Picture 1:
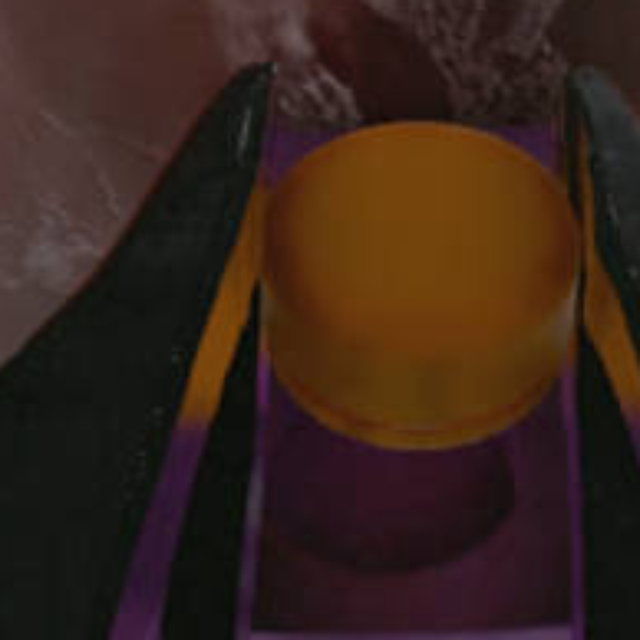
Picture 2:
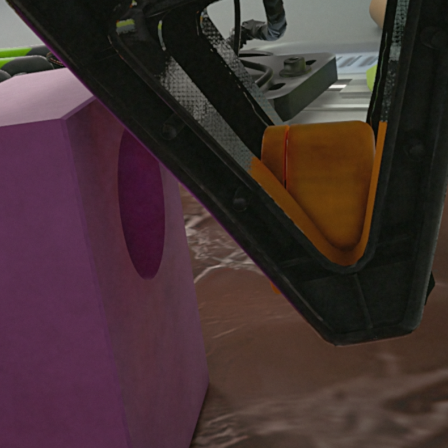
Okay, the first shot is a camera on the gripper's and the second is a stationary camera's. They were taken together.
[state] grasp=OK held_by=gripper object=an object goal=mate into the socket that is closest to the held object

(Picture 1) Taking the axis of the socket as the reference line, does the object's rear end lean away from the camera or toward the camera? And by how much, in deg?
away, 1°
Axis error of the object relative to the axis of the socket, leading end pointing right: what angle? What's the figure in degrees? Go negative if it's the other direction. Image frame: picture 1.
0
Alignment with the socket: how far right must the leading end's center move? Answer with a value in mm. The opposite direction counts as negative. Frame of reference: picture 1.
-3.3
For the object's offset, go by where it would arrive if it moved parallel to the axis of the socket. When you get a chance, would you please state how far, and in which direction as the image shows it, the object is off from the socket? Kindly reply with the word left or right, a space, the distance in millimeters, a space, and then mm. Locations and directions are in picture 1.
right 3.3 mm
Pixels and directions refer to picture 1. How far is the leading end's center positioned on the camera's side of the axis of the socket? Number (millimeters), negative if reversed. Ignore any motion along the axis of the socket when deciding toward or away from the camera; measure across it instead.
-3.3
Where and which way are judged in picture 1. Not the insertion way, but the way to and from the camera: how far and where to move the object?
3.3 mm closer to the camera
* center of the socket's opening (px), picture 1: [386, 457]
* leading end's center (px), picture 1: [417, 327]
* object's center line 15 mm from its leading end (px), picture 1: [419, 237]
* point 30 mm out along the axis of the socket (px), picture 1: [383, 325]
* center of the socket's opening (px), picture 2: [143, 199]
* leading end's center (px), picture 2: [272, 210]
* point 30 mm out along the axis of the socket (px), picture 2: [301, 185]
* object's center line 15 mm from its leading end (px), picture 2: [359, 205]
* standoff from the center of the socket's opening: 24.7 mm
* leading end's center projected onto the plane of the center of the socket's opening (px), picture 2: [142, 221]
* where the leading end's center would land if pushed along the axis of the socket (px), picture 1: [414, 435]
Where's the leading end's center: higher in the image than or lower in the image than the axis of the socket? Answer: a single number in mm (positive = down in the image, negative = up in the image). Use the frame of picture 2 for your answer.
4.1
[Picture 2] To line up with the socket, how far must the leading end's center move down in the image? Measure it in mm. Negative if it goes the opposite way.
-4.1
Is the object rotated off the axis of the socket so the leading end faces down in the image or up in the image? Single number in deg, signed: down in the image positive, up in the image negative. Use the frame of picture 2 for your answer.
-1
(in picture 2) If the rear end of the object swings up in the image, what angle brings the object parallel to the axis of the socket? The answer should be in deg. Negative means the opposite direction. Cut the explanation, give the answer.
1
